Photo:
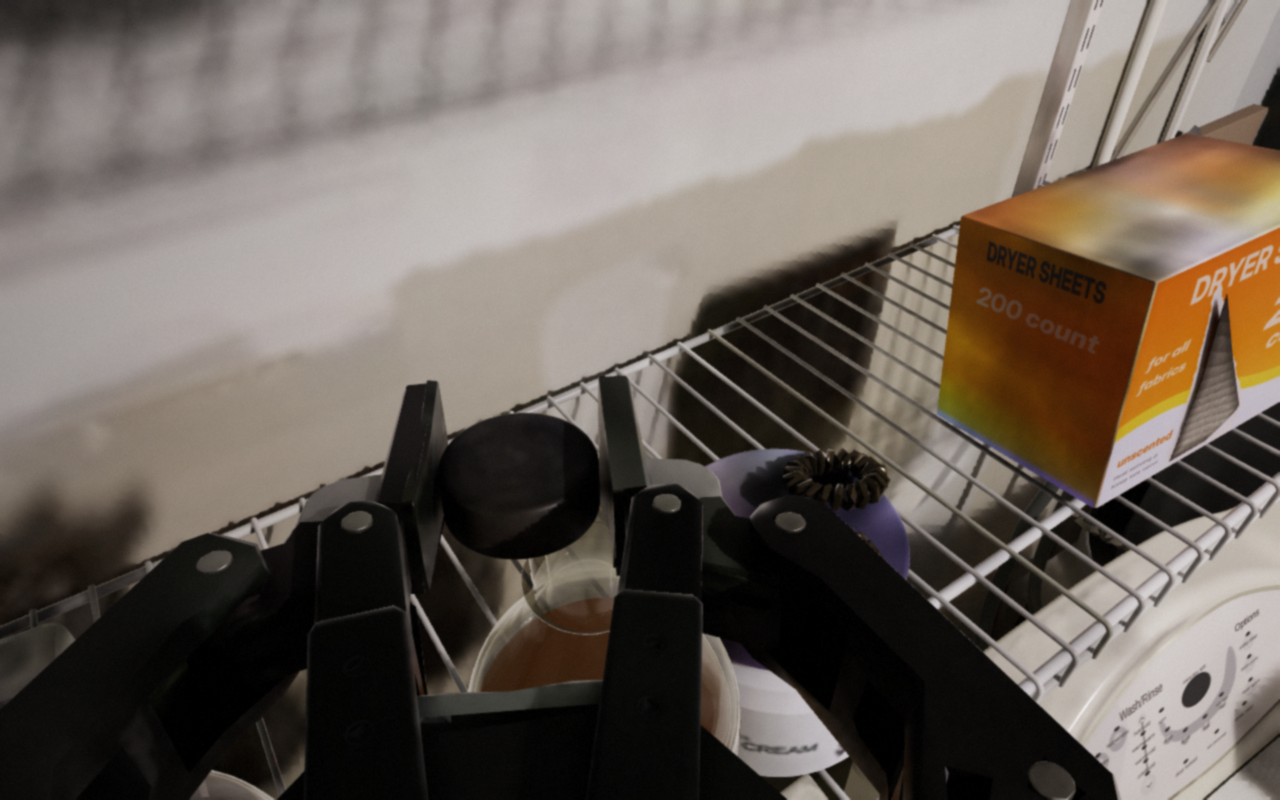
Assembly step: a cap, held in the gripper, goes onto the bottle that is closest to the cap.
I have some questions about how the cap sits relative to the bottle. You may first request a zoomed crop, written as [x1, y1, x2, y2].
[280, 350, 700, 770]
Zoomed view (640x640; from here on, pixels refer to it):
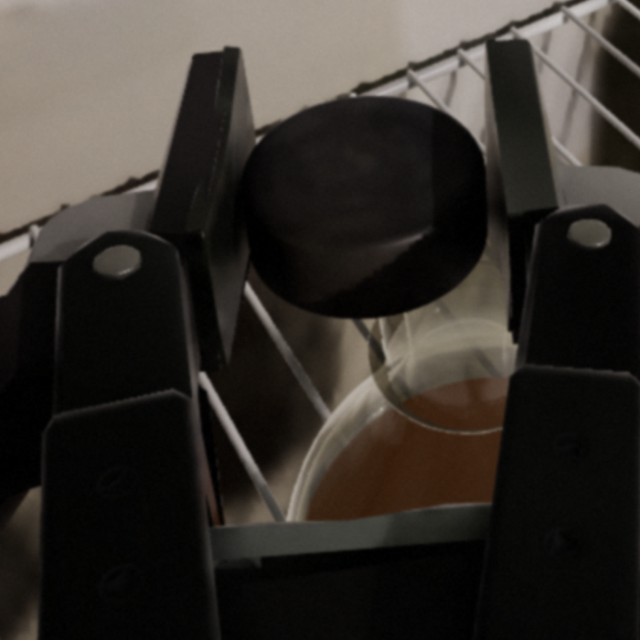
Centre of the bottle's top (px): (467, 282)
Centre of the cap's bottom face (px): (369, 232)
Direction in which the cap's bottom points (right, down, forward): [-0.03, 0.81, 0.59]
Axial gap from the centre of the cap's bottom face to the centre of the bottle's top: 10.4 mm
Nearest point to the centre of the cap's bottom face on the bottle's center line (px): (462, 228)
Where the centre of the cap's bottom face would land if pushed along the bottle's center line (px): (378, 286)
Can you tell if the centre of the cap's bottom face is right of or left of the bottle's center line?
Left
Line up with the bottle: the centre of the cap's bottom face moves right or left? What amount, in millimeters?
Right, 11.7 mm
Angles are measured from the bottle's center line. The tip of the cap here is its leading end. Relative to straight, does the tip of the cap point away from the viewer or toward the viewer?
toward
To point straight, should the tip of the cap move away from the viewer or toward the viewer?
away
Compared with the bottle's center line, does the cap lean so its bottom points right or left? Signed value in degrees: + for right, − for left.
-3.1
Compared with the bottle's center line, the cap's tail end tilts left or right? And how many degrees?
Right, 3.1°
